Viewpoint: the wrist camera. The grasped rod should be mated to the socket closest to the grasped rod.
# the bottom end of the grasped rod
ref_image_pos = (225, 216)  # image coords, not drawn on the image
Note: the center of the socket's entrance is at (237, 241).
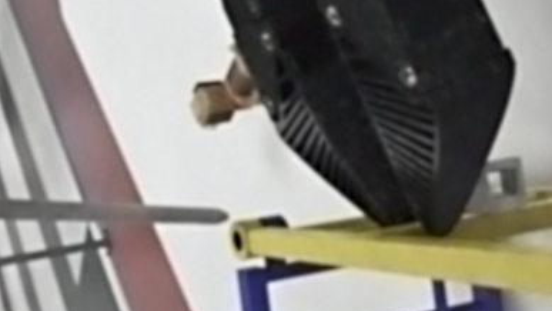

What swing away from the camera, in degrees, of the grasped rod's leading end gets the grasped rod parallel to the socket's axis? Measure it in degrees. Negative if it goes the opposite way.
-25
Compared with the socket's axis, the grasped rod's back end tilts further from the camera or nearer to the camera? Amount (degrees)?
25° nearer
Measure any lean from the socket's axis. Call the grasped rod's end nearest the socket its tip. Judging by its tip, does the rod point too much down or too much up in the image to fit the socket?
down
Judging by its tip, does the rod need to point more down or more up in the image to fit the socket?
up
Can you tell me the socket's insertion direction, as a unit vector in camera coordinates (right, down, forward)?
[0.93, -0.11, 0.34]
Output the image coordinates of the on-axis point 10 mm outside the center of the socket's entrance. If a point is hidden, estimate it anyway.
(211, 245)
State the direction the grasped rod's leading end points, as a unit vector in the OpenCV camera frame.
[0.73, 0.09, 0.68]
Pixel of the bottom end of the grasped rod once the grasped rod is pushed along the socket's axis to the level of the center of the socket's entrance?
(234, 215)
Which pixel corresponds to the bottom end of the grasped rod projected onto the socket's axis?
(229, 242)
